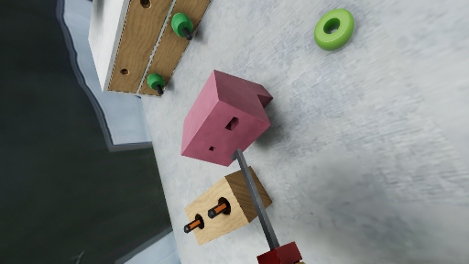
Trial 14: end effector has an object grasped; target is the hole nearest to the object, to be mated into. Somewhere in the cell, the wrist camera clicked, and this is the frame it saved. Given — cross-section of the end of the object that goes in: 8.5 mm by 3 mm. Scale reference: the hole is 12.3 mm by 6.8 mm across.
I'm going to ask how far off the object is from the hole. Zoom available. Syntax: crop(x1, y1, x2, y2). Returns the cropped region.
crop(180, 110, 290, 220)
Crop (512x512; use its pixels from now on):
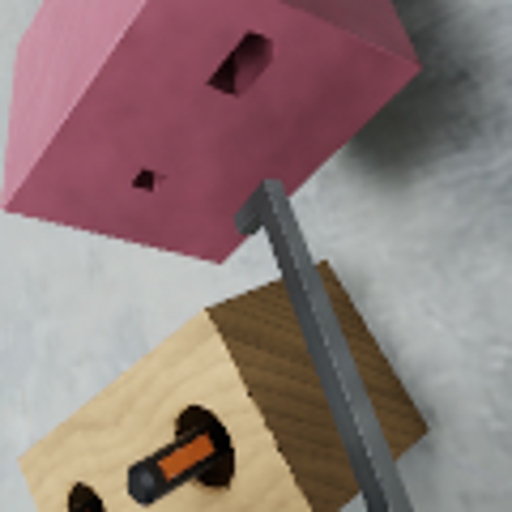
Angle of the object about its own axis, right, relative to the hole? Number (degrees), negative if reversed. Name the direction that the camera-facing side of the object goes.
-5
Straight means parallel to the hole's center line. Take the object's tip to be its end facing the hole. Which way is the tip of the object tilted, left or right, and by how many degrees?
Left, 7 degrees
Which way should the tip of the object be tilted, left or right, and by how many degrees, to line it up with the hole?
Right, 7 degrees
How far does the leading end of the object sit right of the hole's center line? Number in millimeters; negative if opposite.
-2.3
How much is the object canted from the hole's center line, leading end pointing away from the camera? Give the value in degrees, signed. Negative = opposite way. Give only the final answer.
-5
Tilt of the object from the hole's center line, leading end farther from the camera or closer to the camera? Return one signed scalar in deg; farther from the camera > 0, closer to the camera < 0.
-5
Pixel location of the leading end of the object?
[256, 198]
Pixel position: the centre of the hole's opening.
[244, 65]
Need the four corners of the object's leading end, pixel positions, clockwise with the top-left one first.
[263, 176], [282, 179], [249, 218], [231, 216]
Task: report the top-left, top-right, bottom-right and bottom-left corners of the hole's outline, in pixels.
[249, 29], [285, 46], [240, 98], [204, 84]
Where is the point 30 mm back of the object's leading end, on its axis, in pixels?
[341, 427]
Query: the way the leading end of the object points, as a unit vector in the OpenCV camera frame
[-0.29, -0.72, 0.63]
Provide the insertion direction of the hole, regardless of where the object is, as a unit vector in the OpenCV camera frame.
[-0.16, -0.70, 0.70]
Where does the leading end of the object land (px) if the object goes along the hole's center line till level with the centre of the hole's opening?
[229, 68]
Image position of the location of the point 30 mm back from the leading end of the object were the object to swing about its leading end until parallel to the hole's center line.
[303, 429]
